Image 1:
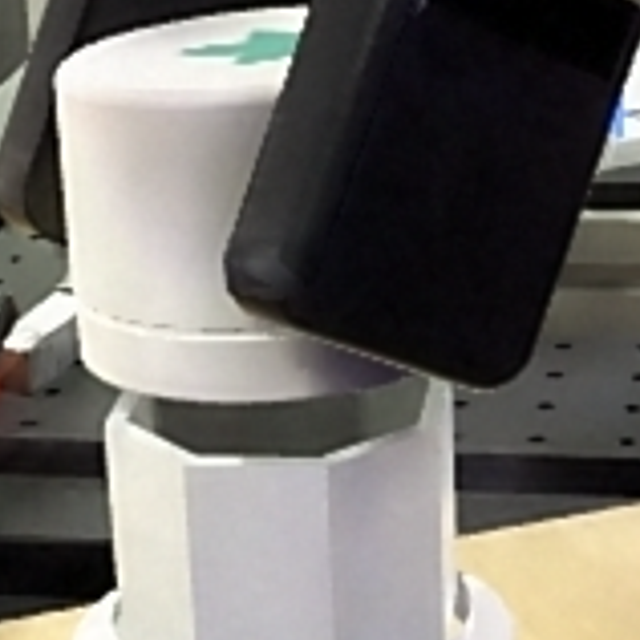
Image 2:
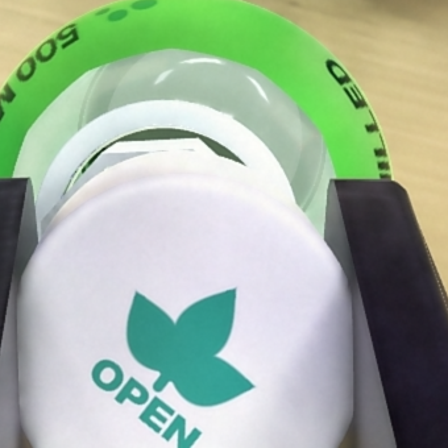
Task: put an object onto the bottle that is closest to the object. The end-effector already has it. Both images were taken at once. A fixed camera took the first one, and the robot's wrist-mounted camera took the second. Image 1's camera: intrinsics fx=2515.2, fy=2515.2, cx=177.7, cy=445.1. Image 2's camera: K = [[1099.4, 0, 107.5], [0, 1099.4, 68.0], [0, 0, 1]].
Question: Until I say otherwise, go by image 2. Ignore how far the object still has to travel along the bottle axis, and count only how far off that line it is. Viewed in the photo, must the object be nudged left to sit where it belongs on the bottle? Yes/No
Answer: Yes
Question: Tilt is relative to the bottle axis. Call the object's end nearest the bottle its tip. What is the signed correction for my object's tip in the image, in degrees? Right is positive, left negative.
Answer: 3°
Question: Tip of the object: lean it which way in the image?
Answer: Right
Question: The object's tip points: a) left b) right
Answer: a
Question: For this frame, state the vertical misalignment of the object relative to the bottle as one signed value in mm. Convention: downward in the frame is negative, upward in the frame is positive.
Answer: -3.0 mm
